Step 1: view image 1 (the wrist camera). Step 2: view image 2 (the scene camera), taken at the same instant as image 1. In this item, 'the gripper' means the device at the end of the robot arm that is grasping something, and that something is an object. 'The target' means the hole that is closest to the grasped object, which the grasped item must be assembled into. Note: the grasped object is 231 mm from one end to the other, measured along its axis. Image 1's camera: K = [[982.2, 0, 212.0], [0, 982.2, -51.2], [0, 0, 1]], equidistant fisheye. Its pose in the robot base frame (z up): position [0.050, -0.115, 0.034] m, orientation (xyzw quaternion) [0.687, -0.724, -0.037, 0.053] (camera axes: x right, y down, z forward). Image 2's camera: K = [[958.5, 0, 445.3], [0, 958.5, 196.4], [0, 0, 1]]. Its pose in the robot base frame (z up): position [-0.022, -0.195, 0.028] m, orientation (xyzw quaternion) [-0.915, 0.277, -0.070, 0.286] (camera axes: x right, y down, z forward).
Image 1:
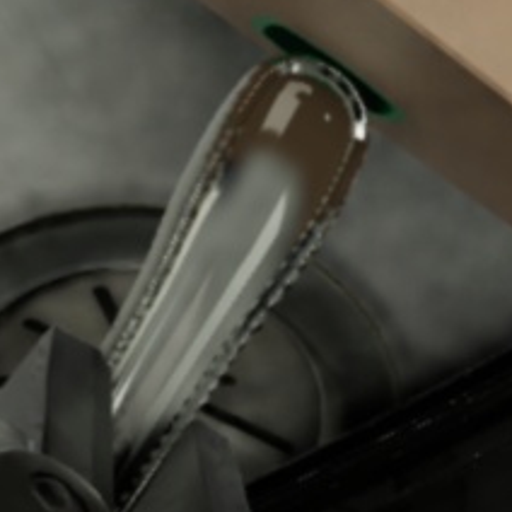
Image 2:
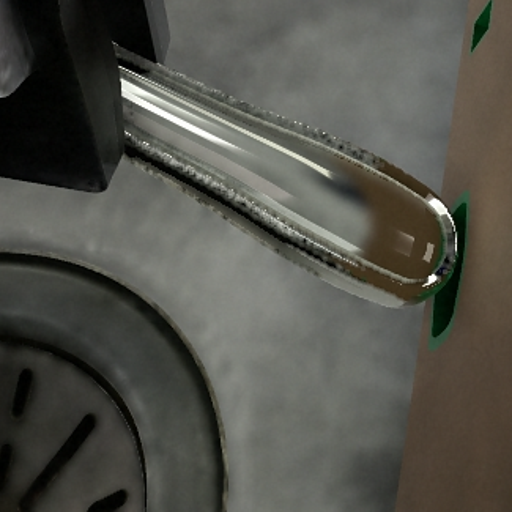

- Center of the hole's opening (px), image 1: (329, 71)
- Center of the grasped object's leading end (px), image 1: (329, 74)
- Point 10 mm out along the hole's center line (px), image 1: (292, 130)
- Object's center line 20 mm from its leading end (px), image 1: (262, 190)
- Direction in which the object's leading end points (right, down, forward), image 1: [0.48, -0.68, 0.55]
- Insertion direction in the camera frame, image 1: [0.53, -0.78, 0.34]
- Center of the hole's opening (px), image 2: (449, 268)
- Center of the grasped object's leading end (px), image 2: (447, 265)
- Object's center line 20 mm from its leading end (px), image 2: (335, 208)
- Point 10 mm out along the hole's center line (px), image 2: (388, 248)
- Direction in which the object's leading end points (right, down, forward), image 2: [0.80, 0.44, 0.42]
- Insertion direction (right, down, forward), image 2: [0.91, 0.31, 0.27]
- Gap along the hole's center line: 1 mm
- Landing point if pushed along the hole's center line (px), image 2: (451, 266)
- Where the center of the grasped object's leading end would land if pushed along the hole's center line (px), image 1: (331, 71)

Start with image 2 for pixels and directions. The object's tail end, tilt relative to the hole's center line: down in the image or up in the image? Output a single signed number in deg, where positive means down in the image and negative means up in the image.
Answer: -9

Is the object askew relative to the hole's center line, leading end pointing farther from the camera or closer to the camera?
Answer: Farther

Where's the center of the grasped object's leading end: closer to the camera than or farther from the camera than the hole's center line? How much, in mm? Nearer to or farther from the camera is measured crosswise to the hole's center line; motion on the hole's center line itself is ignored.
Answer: 1 mm closer

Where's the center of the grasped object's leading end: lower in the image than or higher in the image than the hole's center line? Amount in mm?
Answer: 0 mm

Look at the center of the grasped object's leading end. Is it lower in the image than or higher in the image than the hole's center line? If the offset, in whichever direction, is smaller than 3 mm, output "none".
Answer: none

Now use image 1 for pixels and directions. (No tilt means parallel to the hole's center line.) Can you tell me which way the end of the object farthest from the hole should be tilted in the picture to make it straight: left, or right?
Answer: Left
